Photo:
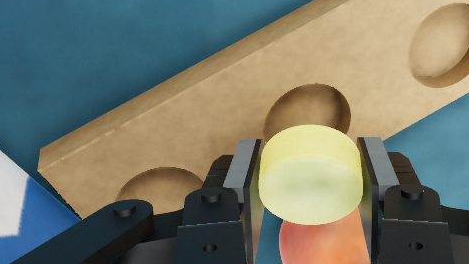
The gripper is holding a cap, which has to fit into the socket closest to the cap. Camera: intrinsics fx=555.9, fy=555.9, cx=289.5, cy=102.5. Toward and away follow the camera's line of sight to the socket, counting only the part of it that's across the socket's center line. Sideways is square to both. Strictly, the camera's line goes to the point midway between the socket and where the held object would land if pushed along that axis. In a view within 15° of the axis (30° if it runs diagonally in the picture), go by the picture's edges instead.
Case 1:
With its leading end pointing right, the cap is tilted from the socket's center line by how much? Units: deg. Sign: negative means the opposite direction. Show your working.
Leading end at [310, 158]
10 mm back along its center line: [310, 184]
If it were straight, that would be at [322, 177]
The difference has a component of 13.9 px left
At about 3.55 px/mm, that's 13.9 / 3.55 = 3.9 mm
Its tail end leans asin(3.9 / 10) = 23° that way, so its leading end points right
Answer: +23
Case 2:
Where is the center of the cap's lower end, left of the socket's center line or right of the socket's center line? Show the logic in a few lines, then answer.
Leading end at [310, 158], socket at [308, 125]
Gap along the axis ≈ 19.0 mm
Pushed straight in, it lands at [291, 127]
Its miss has a component of 15.3 px left
Scale that way ≈ 3.07 px/mm
Offset = 15.3 / 3.07 = 5.0 mm
Answer: Left
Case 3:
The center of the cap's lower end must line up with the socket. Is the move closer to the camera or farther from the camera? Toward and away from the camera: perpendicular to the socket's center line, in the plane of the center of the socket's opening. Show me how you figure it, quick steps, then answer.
Leading end at [310, 158], socket at [308, 125]
Gap along the axis ≈ 19.0 mm
Pushed straight in, it lands at [291, 127]
Its miss has a component of 7.9 px closer to the camera
Scale that way ≈ 2.49 px/mm
Offset = 7.9 / 2.49 = 3.2 mm
Answer: Farther
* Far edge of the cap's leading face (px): [331, 188]
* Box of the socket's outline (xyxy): [263, 83, 350, 164]
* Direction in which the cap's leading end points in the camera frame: [0.03, -0.65, 0.76]
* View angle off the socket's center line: 36°
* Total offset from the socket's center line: 5.9 mm
